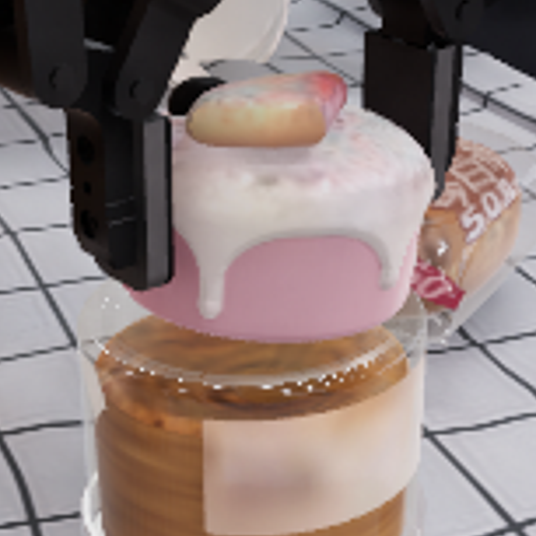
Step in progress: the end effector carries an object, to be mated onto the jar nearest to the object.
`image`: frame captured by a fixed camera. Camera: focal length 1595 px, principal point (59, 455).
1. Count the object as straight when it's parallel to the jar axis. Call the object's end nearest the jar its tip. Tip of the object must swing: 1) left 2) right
2

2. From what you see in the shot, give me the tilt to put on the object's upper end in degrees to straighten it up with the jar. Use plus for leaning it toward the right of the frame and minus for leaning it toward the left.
-5.1°

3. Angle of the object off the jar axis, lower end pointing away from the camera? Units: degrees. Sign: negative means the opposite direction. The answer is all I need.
-2.9

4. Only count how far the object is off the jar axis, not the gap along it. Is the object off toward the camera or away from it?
toward

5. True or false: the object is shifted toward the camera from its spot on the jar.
True
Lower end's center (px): (263, 288)
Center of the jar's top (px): (248, 308)
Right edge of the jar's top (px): (424, 304)
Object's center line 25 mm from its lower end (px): (272, 183)
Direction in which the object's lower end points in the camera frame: [-0.02, 0.88, 0.48]
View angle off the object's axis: 67.8 deg
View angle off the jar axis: 64.2 deg
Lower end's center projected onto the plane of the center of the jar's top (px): (263, 313)
